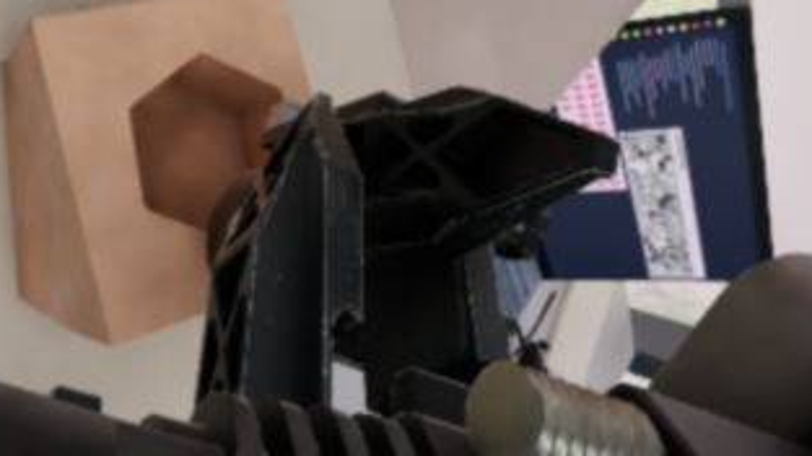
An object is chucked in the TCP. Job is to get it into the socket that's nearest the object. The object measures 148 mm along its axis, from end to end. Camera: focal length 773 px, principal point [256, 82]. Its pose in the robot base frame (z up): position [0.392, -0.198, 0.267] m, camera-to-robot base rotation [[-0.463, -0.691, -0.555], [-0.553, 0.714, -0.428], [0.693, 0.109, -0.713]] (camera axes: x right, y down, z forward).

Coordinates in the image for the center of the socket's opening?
[217, 145]
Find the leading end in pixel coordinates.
[276, 244]
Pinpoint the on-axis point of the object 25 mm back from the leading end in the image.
[314, 241]
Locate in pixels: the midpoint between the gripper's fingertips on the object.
[360, 119]
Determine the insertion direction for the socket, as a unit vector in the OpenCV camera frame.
[-0.42, 0.20, 0.88]
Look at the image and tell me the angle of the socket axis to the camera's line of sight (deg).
23
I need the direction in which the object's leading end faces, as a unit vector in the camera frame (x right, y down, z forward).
[-0.42, 0.22, 0.88]
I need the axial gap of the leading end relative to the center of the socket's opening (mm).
2.8
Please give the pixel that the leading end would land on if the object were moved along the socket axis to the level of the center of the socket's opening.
[272, 244]
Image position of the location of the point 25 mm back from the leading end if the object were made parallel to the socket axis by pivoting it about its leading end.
[314, 242]
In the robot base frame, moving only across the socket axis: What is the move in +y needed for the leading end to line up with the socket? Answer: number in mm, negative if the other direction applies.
-12.5
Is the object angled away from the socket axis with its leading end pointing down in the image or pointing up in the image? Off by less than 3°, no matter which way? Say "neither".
neither
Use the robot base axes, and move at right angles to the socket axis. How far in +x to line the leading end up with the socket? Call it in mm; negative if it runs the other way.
30.6
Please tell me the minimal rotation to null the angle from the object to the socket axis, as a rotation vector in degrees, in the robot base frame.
[-1, -1, 0]
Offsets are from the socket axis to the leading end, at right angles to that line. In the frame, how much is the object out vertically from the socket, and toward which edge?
33.8 mm, toward the bottom edge
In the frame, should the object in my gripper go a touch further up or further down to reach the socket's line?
up
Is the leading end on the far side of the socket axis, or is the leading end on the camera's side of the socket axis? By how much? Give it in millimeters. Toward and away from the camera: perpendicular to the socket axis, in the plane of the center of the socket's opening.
12.9 mm to the far side
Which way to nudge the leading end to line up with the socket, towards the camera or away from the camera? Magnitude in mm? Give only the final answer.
12.9 mm towards
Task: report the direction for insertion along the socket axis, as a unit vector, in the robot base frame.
[-0.44, 0.00, -0.90]
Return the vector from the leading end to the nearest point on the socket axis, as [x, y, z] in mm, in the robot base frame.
[30.6, -12.5, -14.8]
